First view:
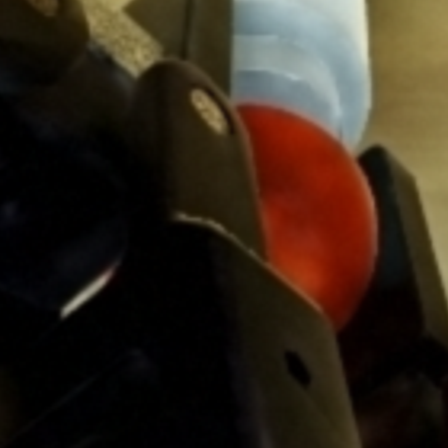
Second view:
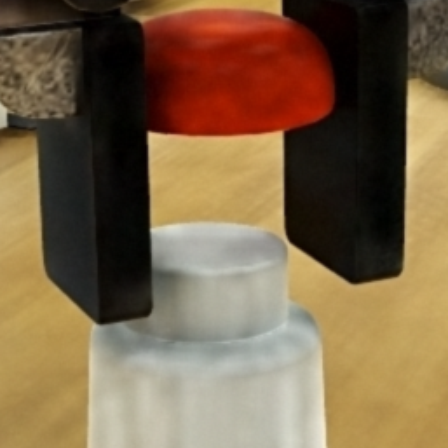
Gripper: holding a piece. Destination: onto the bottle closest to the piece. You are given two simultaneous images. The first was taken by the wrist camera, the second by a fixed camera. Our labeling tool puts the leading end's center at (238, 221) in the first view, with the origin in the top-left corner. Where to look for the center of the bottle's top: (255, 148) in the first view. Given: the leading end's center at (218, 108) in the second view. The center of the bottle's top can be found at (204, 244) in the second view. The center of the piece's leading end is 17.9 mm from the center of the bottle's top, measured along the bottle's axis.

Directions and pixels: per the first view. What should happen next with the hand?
Move the piece 1.6 mm to the right and 1.6 mm away from the viewer. Then guide it straight on.
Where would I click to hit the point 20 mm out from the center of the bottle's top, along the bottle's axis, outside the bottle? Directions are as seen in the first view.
(252, 245)
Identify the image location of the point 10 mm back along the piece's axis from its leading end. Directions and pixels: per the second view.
(217, 31)
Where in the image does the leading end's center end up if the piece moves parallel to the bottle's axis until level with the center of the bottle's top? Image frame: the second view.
(219, 241)
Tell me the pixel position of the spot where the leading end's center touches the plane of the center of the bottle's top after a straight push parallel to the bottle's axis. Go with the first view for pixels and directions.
(243, 136)
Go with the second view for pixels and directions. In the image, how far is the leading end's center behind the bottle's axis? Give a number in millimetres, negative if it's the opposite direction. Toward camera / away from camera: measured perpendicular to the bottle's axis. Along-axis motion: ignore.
1.0
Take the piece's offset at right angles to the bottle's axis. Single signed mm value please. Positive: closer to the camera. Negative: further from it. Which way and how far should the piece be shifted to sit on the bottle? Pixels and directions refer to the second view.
1.0
